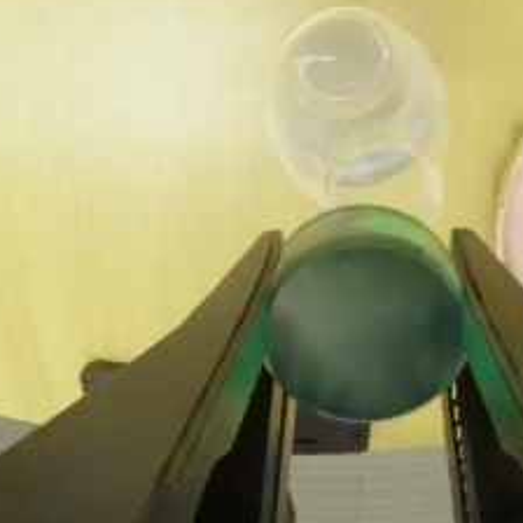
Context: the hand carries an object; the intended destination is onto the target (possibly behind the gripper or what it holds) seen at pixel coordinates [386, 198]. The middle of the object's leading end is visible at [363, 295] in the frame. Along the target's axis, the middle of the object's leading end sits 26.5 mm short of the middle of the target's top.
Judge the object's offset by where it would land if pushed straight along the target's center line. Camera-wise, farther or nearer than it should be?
Farther

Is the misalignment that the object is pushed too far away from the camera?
Yes

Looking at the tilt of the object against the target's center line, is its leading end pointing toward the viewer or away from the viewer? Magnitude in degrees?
away, 12 degrees

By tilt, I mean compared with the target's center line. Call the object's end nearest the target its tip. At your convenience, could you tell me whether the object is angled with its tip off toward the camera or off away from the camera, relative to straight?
Away
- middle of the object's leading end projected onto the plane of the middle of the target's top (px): [352, 230]
